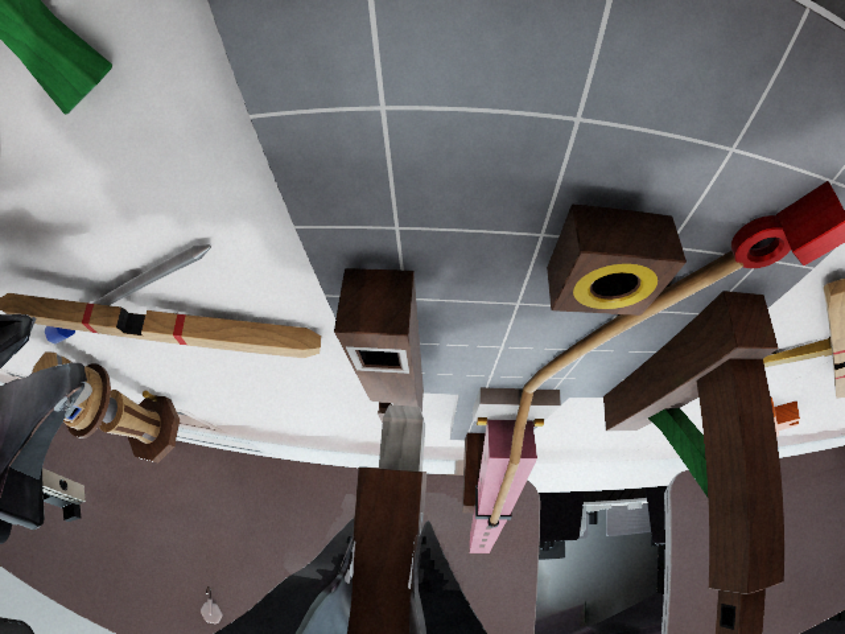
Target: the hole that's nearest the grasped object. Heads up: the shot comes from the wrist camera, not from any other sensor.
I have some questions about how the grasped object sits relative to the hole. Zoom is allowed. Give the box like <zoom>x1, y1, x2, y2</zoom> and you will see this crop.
<zoom>280, 280, 550, 550</zoom>
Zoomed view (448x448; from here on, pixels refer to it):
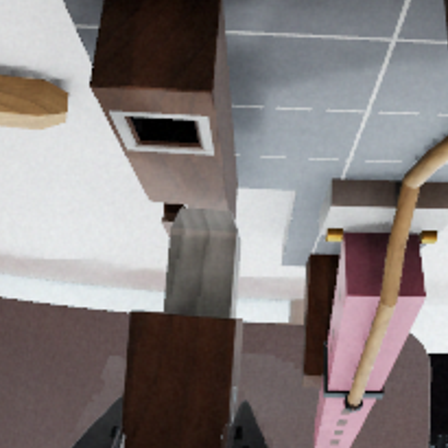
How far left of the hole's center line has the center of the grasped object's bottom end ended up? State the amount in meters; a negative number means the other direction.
-0.008
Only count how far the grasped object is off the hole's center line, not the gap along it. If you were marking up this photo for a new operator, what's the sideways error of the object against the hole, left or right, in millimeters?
Right, 8 mm
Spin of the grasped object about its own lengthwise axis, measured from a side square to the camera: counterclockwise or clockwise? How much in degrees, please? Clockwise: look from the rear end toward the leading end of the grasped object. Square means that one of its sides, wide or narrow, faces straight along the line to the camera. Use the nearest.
counterclockwise, 6°
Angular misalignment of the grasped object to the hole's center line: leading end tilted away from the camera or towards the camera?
towards
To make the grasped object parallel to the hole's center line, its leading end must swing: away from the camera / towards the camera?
away
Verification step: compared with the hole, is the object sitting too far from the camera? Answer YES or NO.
NO
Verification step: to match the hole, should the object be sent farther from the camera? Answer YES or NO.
YES
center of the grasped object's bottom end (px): (209, 213)
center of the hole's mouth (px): (164, 134)
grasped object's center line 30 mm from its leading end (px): (194, 405)
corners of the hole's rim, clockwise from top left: (124, 117), (195, 121), (201, 149), (137, 146)
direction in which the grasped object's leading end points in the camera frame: [0.07, -0.93, 0.35]
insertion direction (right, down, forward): [0.06, -0.89, 0.45]
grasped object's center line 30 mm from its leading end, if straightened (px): (194, 406)
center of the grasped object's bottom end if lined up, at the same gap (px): (156, 211)
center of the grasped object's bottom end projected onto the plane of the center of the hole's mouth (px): (215, 135)
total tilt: 6°
